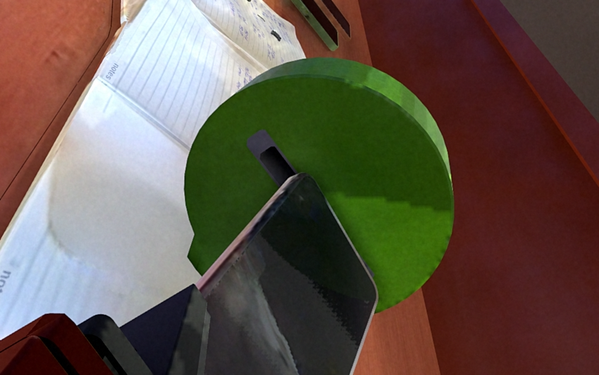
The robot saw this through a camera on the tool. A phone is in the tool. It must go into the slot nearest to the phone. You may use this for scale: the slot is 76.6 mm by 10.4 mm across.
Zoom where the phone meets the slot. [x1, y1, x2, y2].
[200, 55, 520, 375]
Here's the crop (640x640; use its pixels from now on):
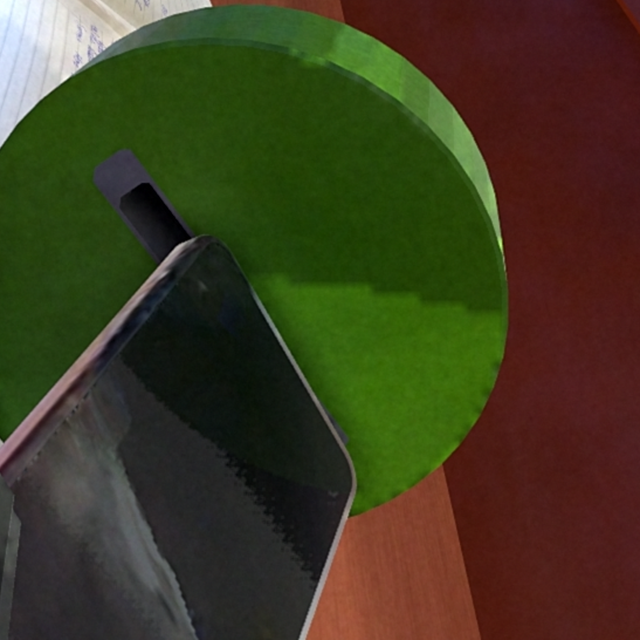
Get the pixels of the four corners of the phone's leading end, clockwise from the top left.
(192, 248), (224, 234), (356, 463), (325, 472)
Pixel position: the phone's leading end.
(276, 358)
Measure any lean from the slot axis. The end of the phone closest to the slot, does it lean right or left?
It leans right.
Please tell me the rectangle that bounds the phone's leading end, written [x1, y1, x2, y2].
[192, 234, 356, 472]
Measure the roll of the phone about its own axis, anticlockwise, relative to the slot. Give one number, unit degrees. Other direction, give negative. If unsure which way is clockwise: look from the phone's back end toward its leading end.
-6
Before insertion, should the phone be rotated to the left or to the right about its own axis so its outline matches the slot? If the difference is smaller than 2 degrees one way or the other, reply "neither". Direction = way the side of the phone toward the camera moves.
Left
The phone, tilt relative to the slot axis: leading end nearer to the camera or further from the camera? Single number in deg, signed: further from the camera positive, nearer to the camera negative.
-3
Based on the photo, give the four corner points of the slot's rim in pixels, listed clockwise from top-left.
(114, 201), (146, 179), (327, 417), (293, 434)
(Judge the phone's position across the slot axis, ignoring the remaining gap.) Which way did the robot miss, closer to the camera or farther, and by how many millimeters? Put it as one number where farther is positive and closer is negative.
+4 mm
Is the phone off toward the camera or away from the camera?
away from the camera
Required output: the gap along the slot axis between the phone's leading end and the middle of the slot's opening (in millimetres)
5 mm
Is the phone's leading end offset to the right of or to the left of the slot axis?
Right
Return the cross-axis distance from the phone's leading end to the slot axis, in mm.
17 mm
